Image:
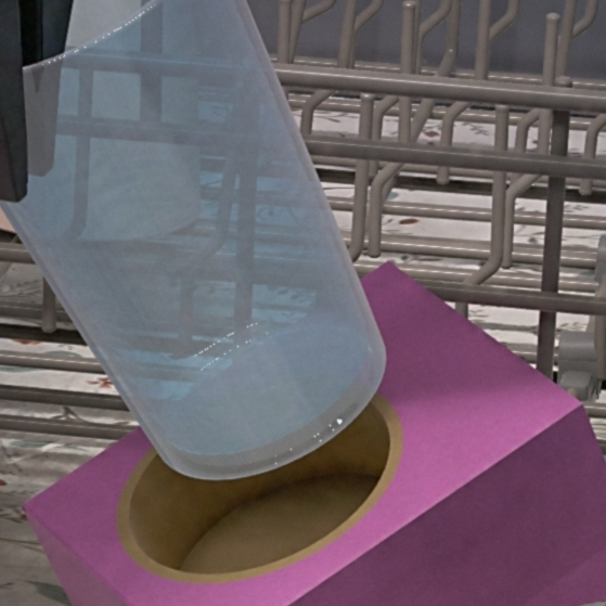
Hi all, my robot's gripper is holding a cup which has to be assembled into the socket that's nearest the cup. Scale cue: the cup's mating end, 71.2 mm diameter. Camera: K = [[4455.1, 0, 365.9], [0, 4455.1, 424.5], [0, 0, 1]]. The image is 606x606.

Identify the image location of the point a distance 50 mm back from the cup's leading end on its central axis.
(197, 254)
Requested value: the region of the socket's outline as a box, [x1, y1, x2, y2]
[128, 385, 390, 573]
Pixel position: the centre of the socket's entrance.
(258, 477)
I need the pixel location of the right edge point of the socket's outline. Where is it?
(384, 419)
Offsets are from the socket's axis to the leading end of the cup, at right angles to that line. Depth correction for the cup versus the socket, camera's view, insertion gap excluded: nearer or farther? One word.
nearer
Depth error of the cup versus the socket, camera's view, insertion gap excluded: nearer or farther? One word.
farther
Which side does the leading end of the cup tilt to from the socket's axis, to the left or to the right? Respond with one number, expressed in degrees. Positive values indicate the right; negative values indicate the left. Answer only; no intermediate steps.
+2
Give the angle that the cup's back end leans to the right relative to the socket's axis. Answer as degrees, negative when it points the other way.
-2
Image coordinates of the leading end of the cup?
(272, 400)
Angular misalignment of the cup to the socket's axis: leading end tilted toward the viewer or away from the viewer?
toward
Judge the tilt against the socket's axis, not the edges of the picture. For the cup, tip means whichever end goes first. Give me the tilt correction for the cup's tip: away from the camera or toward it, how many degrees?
Away from the camera, 4°
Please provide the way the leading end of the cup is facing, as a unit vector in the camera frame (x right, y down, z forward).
[0.38, 0.76, 0.53]
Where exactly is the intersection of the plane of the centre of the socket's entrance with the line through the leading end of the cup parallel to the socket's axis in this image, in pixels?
(284, 426)
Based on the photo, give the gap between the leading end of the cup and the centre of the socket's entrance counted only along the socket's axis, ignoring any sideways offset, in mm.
9.3 mm
